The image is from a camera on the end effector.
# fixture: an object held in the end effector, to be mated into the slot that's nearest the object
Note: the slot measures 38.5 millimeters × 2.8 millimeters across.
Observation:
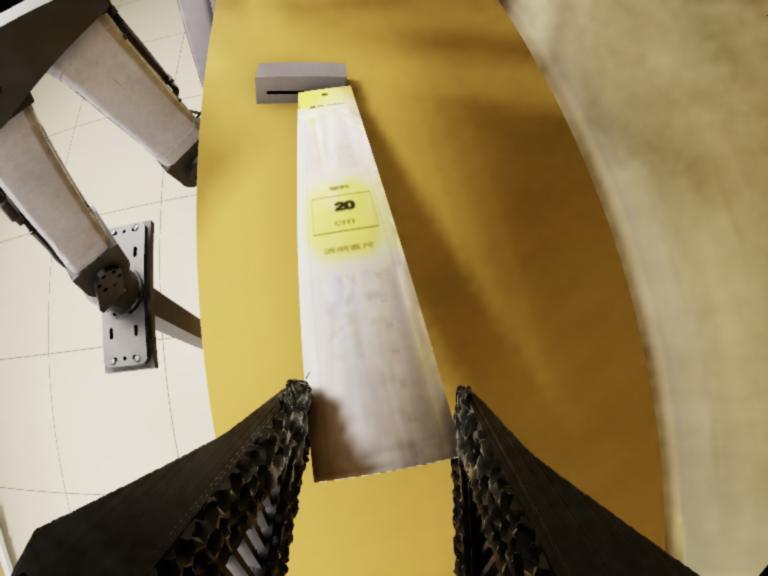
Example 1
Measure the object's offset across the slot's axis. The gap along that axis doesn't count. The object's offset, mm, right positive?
22 mm
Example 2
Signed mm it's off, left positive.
-22 mm
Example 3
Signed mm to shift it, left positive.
22 mm
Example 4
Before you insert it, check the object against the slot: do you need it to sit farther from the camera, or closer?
Farther
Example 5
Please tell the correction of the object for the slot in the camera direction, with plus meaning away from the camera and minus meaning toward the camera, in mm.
+5 mm
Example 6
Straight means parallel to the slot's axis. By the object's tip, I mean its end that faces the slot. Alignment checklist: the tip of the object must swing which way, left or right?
right
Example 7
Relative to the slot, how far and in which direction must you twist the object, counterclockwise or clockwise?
Twist it 9° clockwise.
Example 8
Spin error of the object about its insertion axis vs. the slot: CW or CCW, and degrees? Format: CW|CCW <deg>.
CCW 9
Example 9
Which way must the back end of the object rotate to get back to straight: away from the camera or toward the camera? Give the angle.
Away from the camera, 10°
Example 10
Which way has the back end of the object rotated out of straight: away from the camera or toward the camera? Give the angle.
Toward the camera, 10°
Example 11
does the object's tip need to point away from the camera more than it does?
no
